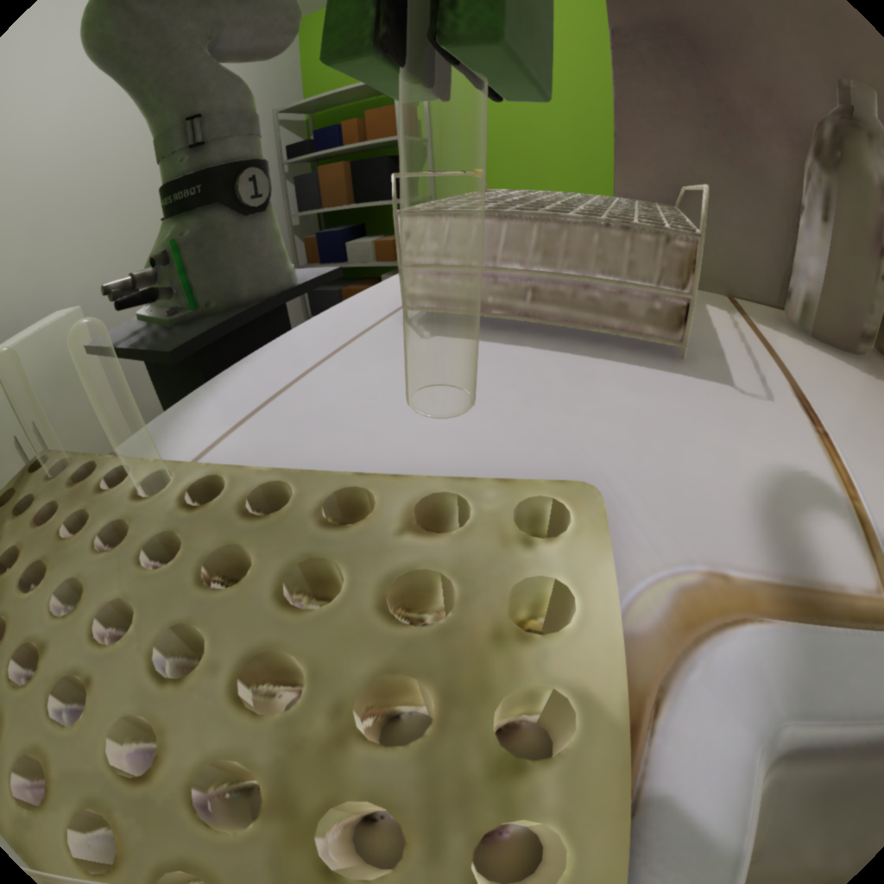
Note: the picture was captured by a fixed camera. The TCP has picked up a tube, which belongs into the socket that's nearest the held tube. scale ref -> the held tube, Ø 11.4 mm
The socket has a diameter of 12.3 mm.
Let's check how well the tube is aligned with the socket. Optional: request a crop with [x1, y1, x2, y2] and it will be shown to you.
[230, 50, 730, 550]
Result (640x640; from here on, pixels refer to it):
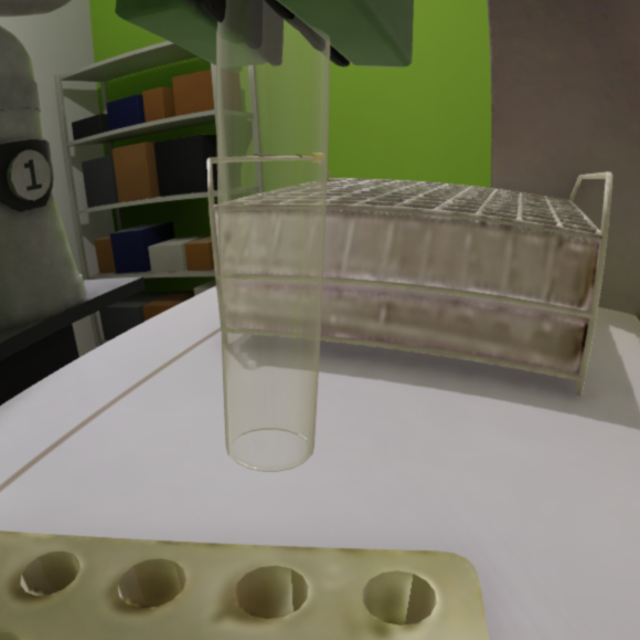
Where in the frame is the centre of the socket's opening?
x=271, y=590
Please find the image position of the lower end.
x=270, y=449
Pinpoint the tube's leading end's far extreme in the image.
x=268, y=427
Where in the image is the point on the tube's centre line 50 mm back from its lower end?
x=273, y=30
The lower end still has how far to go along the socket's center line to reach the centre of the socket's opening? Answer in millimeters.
28.2 mm
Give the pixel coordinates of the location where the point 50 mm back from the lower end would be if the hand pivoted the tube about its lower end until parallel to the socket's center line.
x=238, y=33
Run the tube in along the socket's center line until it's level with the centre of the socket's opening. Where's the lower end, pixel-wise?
x=281, y=601
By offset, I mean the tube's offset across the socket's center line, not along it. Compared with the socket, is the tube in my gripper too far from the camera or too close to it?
It's too close to the camera.
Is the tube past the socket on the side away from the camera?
No
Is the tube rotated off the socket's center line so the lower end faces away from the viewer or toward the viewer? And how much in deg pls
away, 1°
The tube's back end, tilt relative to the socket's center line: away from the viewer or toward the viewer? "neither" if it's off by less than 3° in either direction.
neither
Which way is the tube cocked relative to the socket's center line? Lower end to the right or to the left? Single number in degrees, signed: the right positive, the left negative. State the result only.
-4
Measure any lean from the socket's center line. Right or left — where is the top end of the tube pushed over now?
It is pushed over to the right.
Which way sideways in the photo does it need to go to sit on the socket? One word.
left
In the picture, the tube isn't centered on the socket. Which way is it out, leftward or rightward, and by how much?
Rightward, 1.4 mm
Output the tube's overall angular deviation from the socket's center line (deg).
4°
